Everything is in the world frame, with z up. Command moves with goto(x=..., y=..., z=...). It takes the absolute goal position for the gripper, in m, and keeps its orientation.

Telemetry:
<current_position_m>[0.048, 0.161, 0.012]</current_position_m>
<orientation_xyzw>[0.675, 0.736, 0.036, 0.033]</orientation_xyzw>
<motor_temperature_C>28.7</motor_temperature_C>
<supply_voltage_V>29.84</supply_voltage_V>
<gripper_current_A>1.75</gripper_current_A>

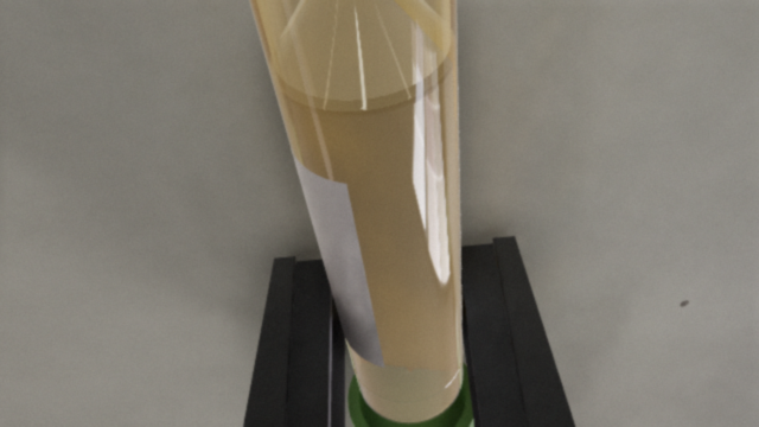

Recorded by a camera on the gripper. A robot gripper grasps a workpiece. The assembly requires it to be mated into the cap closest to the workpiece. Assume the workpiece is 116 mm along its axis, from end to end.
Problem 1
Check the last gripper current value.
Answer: 1.75 A
